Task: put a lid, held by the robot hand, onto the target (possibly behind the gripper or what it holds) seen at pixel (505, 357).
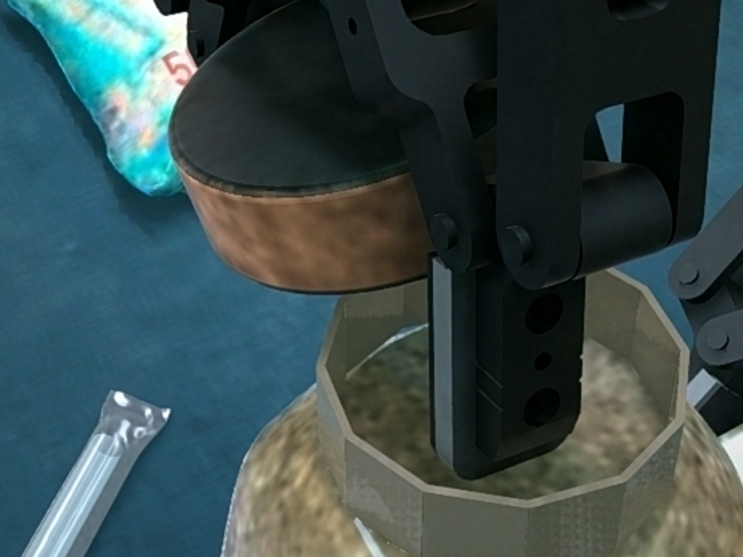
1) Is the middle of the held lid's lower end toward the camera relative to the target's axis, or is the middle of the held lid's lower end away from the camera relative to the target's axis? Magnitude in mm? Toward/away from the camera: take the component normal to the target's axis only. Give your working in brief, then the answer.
Lower end at [396, 169], target at [505, 357]
Gap along the axis ≈ 13.7 mm
Pushed straight on, it lands at [395, 231]
Its miss has a component of 121.7 px away from the camera
Scale that way ≈ 4.23 px/mm
Offset = 121.7 / 4.23 = 28.8 mm
Final answer: 28.8 mm away
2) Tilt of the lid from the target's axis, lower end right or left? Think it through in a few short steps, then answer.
Lower end at [396, 169]
10 mm back along its center line: [378, 120]
If it were straight, that would be at [396, 121]
The difference has a component of 18.3 px left
At about 6.19 px/mm, that's 18.3 / 6.19 = 3.0 mm
Its tail end leans asin(3.0 / 10) = 17° that way, so its lower end points right
Final answer: Right
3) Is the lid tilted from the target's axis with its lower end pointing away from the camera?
No
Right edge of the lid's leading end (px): [590, 128]
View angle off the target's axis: 44 deg
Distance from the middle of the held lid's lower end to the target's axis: 34.4 mm
